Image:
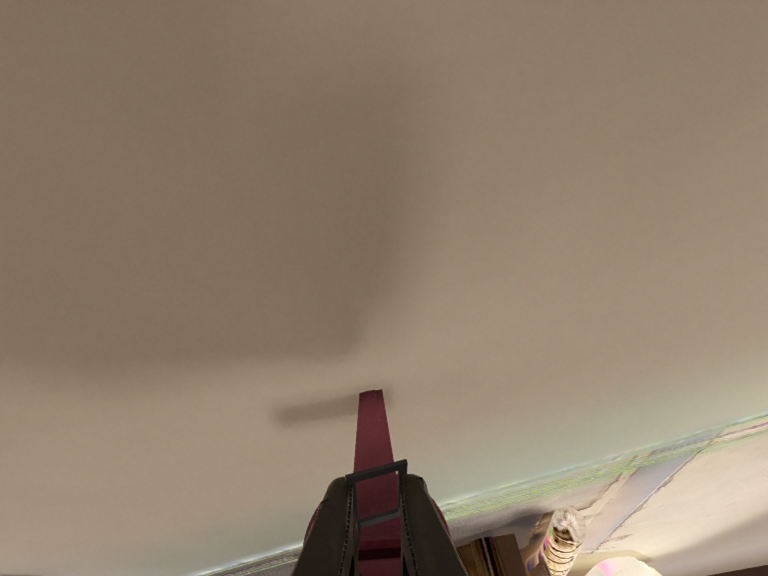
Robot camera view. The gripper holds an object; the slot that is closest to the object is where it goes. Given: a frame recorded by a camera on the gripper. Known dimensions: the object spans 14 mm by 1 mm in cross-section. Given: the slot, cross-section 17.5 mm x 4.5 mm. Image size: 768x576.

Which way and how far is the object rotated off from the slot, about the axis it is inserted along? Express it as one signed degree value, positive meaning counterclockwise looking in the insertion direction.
+13°
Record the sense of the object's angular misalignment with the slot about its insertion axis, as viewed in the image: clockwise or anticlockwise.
anticlockwise
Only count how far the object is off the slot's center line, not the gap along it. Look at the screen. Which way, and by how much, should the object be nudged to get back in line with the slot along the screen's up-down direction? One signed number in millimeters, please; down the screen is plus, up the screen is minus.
+1.9 mm
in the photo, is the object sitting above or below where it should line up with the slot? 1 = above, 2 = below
1
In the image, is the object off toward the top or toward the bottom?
Top
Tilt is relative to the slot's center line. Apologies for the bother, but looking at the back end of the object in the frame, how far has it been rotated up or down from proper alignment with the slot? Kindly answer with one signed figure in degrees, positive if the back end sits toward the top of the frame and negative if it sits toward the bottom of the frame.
+18°
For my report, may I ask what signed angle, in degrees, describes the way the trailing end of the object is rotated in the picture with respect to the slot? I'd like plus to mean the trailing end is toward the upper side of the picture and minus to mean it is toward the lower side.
+18°
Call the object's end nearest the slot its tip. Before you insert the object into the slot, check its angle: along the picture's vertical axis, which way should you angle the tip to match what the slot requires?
Up
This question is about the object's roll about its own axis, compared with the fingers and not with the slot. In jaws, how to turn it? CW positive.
+15°
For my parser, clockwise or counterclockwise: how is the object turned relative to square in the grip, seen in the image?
counterclockwise
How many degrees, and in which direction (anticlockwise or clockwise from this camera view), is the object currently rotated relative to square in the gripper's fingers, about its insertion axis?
15°, anticlockwise
